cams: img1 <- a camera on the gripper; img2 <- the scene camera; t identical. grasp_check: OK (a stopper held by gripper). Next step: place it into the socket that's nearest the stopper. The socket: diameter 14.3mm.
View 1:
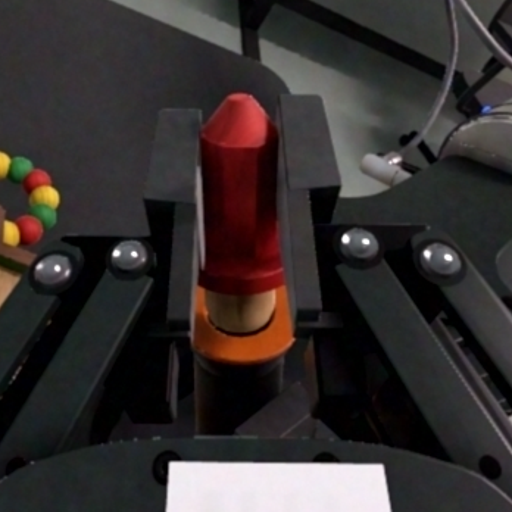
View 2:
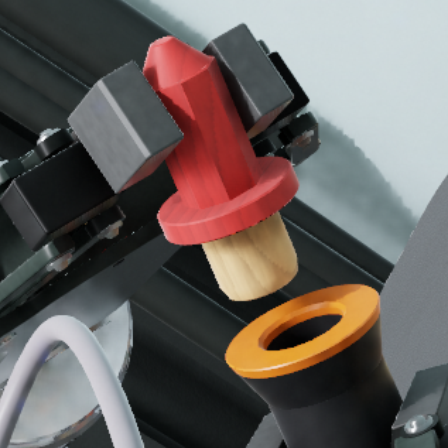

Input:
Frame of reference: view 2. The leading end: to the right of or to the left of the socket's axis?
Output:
left
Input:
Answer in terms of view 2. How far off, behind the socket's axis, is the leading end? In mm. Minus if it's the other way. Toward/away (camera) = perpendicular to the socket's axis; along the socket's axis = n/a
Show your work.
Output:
View 2: leading end at (263, 283), socket at (301, 325)
View 1: leading end at (239, 310), socket at (239, 310)
Let g be the gap along the axis, d the offset away from view 2's camera, and s the offset to the right in view 2
s ≈ -3.0 mm
In view 2 it looks 9.1 mm out along the axis: 0.94 g + 0.35 d = 9.1
In view 1 it looks -0.1 mm out along the axis: 0.73 g - 0.63 d + 0.26 s = -0.1
Solving: g = 7.0 mm, d = 7.1 mm
=> 7.1
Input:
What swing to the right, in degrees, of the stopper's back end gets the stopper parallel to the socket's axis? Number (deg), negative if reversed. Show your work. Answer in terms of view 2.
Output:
Leading end at (263, 283)
30 mm back along its center line: (196, 125)
If it were straight, that would be at (193, 126)
The difference has a component of 3.4 px to the right
At about 6.09 px/mm, that's 3.4 / 6.09 = 0.6 mm
Its back end leans asin(0.6 / 30) = 1° that way, so its leading end points to the left
=> -1
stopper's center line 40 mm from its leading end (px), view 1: (239, 127)
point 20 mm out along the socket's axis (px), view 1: (240, 235)
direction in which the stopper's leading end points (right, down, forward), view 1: [0.01, 0.90, 0.44]
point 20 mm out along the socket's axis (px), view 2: (255, 221)
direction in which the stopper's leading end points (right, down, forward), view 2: [0.36, 0.87, 0.35]
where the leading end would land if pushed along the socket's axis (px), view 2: (279, 319)
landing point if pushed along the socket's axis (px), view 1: (238, 336)
